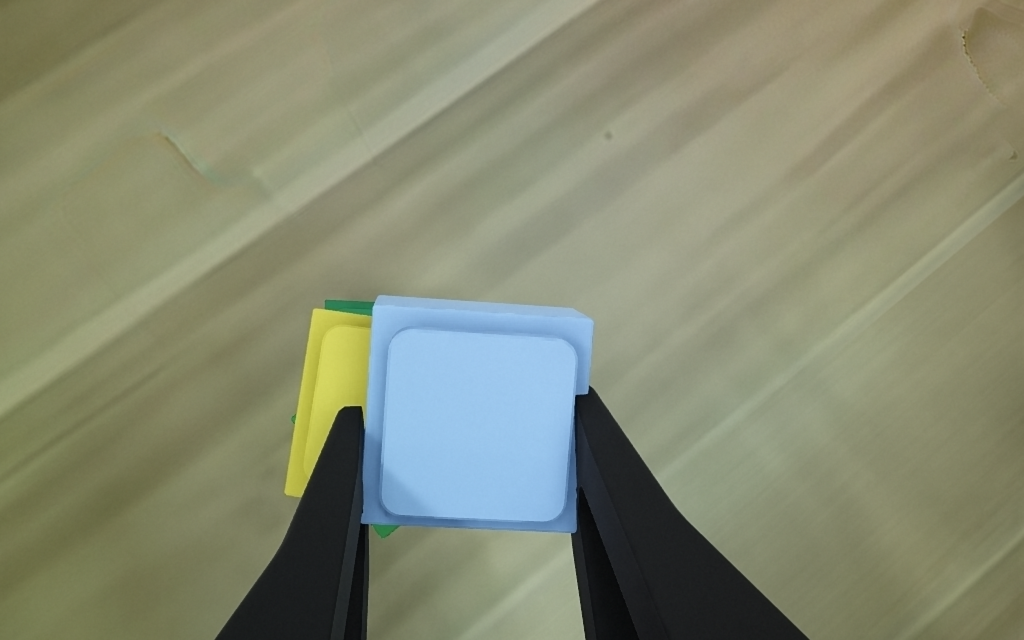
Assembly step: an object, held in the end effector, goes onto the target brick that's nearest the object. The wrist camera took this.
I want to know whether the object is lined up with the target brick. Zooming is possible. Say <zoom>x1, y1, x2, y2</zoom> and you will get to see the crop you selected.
<zoom>230, 60, 810, 640</zoom>
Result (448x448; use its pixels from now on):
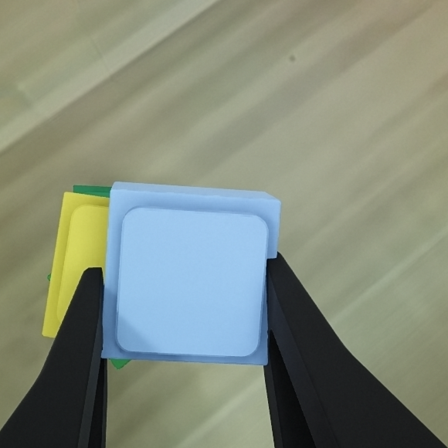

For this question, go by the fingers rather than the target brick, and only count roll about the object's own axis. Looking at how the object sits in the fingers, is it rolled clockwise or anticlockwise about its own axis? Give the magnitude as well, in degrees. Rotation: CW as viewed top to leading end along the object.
6° clockwise

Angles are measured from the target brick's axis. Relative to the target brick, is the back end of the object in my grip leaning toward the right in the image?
No

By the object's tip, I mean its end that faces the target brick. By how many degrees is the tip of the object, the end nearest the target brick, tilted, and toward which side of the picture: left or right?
2° to the right

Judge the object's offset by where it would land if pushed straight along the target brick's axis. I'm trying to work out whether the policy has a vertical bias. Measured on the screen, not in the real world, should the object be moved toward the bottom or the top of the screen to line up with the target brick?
Bottom

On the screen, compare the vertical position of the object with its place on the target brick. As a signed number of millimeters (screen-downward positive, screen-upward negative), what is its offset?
-1.9 mm

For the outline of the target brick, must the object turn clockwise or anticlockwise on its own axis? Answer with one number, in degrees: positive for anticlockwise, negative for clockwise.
-4

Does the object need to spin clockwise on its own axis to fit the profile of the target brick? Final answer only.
yes

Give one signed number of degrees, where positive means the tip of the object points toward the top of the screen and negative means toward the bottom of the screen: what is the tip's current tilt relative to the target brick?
13

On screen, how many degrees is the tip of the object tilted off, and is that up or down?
13°, up

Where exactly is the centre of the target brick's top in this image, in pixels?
(126, 271)

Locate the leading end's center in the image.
(185, 261)

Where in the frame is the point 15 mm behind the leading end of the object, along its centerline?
(189, 275)

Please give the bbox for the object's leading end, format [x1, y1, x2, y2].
[104, 181, 265, 339]

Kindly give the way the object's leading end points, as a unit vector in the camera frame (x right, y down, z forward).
[-0.10, -0.10, 0.99]

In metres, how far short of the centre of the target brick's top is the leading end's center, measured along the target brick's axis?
Hard to tell when looking along the axis: roughly 0.0000 to 0.0110 m. A side view would settle it.

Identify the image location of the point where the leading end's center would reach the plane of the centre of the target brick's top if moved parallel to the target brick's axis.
(182, 262)

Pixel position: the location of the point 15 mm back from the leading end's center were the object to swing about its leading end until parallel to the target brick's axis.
(192, 257)
